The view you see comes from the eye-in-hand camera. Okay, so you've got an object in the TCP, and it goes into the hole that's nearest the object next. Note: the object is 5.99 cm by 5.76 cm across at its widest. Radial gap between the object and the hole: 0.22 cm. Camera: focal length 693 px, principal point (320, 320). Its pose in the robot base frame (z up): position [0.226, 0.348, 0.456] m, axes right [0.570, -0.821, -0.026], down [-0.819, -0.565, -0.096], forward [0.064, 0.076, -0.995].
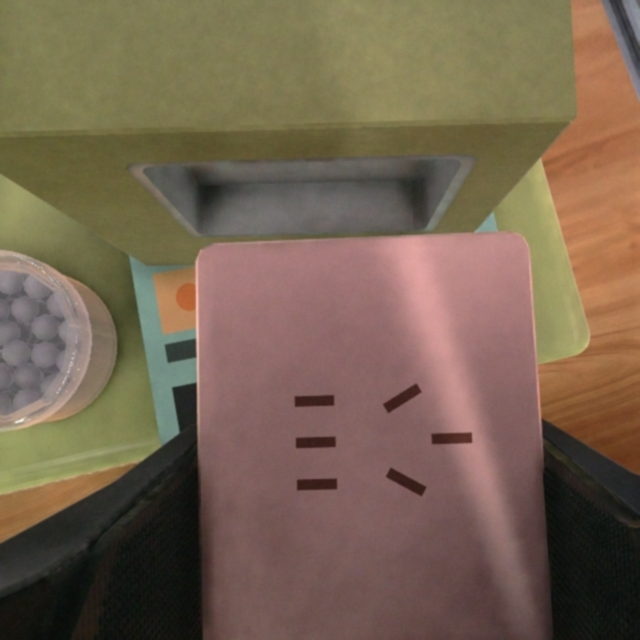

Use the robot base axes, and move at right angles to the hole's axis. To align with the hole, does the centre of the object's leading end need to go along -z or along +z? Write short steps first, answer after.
Move right ≈ -11.4 mm, along [0.58, -0.81, -0.01]
Move to the far side ≈ 15.1 mm, along [0.00, 0.00, -1.00]
z: -11.4 × -0.01 + 15.1 × -1.0 = -15.0 mm
=> -z

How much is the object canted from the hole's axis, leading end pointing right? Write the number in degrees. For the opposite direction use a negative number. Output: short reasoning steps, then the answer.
Leading end at (358, 264)
50 mm back along its center line: (367, 500)
If it were straight, that would be at (364, 499)
The difference has a component of 3.4 px right
At about 4.79 px/mm, that's 3.4 / 4.79 = 0.7 mm
Its rear end leans asin(0.7 / 50) = 1° that way, so its leading end points left
=> -1

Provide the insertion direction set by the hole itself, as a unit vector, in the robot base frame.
[0.81, 0.58, 0.00]

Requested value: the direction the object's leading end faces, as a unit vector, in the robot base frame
[0.80, 0.60, -0.01]

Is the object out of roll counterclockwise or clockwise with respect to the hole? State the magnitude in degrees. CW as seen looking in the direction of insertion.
Counterclockwise, 1°

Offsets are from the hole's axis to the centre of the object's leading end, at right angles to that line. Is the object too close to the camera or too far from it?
Too close

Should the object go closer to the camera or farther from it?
Farther

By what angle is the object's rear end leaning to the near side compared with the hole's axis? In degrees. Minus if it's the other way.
1
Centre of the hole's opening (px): (307, 204)
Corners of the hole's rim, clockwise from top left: (137, 166), (464, 158), (425, 229), (199, 235)
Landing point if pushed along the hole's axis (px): (356, 184)
